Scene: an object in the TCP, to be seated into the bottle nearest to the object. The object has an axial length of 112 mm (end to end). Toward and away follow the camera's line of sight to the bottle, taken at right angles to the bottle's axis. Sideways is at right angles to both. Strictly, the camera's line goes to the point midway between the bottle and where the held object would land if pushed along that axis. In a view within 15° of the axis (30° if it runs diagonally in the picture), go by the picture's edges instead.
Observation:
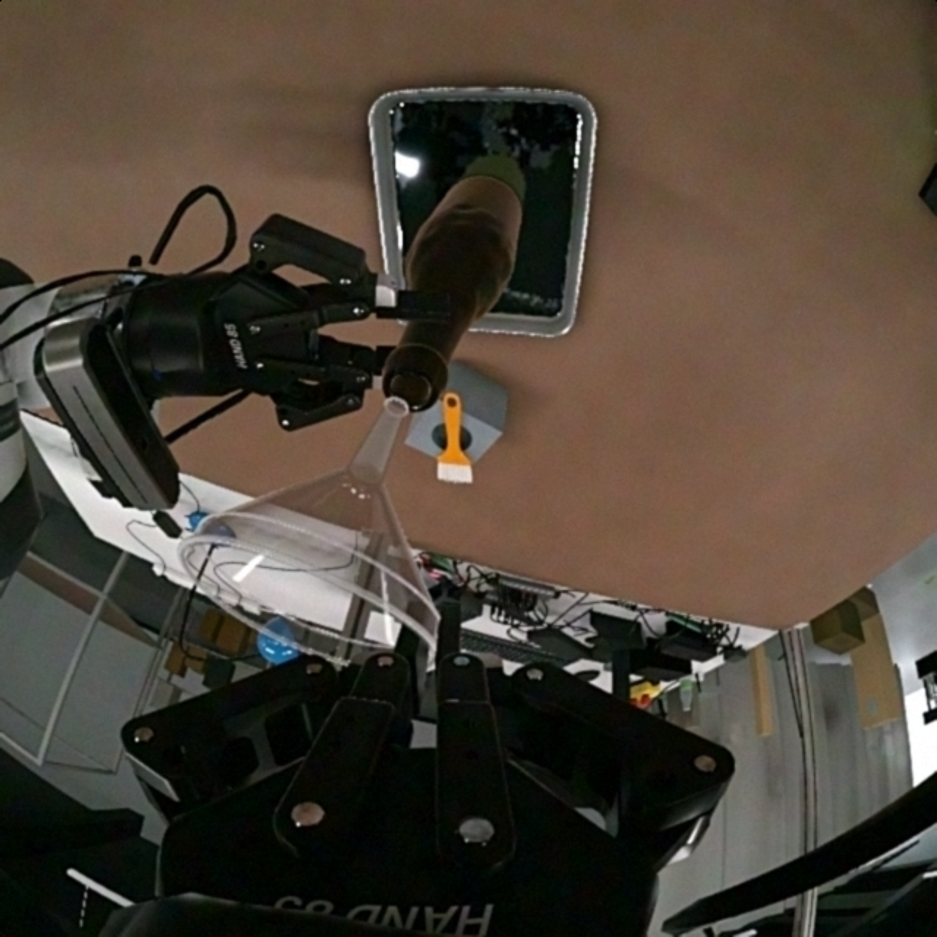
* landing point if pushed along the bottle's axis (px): (400, 395)
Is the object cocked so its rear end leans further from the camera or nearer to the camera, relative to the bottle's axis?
further
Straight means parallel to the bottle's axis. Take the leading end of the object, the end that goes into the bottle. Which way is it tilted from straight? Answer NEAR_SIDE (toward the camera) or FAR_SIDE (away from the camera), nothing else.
NEAR_SIDE
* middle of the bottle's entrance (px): (409, 390)
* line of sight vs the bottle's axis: 42 degrees
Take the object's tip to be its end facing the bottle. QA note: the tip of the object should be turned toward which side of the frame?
Left
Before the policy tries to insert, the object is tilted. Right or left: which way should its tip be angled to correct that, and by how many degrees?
Left, 4 degrees
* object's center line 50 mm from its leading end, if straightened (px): (366, 486)
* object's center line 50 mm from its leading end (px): (359, 485)
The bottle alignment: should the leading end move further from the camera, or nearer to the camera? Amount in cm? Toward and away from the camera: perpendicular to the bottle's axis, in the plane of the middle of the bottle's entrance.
nearer, 0.50 cm
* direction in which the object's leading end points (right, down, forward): [0.21, -0.74, 0.64]
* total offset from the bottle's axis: 0.59 cm
